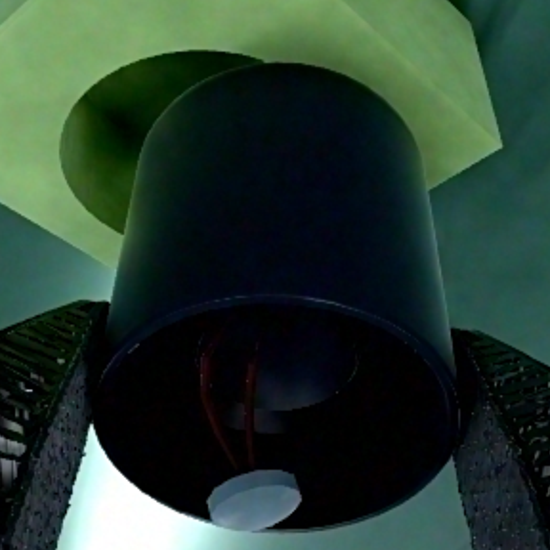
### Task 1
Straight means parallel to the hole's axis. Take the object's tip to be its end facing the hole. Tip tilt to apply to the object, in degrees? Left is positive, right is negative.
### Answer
+3°
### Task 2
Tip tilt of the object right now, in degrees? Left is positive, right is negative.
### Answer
-3°
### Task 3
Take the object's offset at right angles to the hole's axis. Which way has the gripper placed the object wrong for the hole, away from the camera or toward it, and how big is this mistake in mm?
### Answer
Away from the camera, 0.9 mm.
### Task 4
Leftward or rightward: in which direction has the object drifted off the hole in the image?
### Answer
Rightward
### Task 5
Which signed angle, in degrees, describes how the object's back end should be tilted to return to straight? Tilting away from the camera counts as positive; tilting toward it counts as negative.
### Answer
+8°
